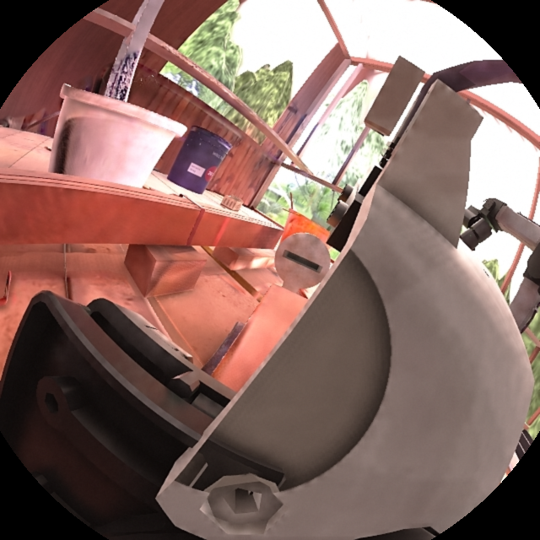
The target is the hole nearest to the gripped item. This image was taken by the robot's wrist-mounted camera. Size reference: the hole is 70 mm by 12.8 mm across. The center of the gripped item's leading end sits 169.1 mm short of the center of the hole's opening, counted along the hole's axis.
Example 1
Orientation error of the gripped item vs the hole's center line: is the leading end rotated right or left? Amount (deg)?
right, 3°
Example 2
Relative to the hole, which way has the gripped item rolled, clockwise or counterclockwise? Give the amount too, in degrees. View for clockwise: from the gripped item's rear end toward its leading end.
clockwise, 1°
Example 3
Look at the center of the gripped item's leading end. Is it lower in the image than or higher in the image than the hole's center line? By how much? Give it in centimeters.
lower, 1.66 cm
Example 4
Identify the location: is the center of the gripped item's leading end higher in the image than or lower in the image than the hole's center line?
lower
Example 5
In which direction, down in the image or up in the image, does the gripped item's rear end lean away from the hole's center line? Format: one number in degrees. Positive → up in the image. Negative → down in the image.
-3
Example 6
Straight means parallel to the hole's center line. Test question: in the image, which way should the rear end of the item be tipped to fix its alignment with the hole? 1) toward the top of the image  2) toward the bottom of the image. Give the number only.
1
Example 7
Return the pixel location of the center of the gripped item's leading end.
(296, 298)
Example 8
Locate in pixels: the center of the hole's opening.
(302, 261)
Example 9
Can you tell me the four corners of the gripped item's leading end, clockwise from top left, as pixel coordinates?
(272, 282), (324, 306), (319, 313), (269, 290)
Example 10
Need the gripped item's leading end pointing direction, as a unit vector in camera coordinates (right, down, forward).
[0.21, -0.26, 0.94]
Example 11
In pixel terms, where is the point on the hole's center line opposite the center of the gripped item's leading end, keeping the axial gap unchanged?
(299, 285)
